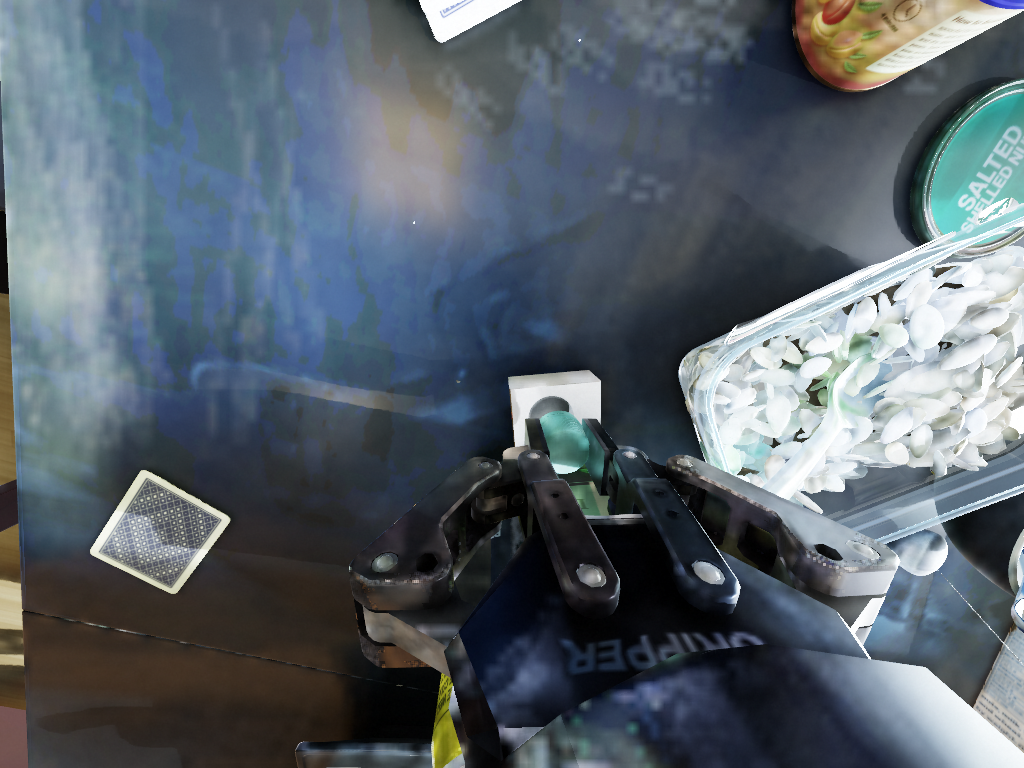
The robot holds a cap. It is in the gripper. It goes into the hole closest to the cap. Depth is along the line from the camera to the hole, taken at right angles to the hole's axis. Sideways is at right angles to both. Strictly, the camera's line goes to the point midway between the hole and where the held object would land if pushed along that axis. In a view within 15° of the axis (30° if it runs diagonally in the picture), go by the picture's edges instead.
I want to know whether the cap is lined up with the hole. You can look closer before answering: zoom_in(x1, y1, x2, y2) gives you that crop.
zoom_in(500, 380, 600, 480)
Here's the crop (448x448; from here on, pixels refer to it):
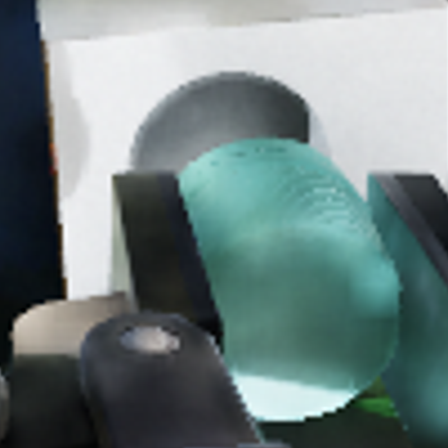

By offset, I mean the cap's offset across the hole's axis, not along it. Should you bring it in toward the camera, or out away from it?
In toward the camera

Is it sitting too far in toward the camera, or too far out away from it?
Too far out away from it

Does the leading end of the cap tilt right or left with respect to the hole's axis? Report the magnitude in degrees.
right, 2°

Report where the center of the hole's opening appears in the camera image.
[229, 168]

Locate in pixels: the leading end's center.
[258, 229]

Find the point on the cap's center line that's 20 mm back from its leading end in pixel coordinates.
[289, 323]

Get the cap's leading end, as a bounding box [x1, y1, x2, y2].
[155, 136, 361, 317]

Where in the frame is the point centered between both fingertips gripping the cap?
[263, 249]

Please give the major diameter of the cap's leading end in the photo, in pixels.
208 px

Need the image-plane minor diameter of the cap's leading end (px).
178 px

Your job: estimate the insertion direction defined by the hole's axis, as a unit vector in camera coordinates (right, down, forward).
[-0.04, -0.29, 0.96]

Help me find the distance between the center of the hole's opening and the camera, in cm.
19.2 cm

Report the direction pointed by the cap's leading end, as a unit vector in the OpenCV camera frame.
[-0.04, -0.37, 0.93]

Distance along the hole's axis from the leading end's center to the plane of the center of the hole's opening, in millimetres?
16.2 mm

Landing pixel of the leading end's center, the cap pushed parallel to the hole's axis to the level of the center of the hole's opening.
[236, 177]

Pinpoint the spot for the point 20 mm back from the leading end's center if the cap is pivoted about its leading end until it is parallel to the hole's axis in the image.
[291, 308]
